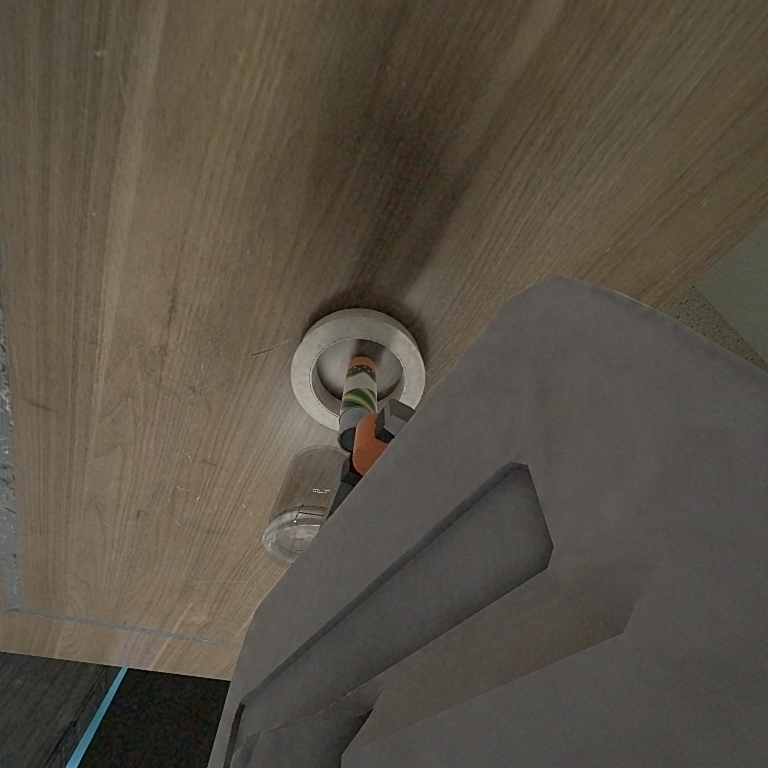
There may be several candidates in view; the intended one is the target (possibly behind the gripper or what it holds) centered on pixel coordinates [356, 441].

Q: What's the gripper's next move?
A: Swing the held item's tail end 2° right, pivoting on its leading end. Move the held item 13.3 mm left and 14.3 mm farther from the camera. Then guide it straight on.
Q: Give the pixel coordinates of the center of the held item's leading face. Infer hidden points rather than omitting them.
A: [379, 431]
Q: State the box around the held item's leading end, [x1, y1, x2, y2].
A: [356, 412, 402, 448]
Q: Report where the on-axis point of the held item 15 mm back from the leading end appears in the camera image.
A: [378, 449]
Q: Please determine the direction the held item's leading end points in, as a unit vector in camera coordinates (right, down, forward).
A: [0.00, -0.48, 0.88]
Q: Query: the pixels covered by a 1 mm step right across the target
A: 1.6
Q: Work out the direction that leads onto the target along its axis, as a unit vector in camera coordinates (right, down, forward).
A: [-0.04, -0.51, 0.86]
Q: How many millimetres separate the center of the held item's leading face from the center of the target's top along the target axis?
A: 7.4 mm
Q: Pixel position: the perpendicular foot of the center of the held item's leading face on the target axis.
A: [356, 449]
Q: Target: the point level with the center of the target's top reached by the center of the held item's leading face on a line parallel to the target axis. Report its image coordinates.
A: [378, 423]
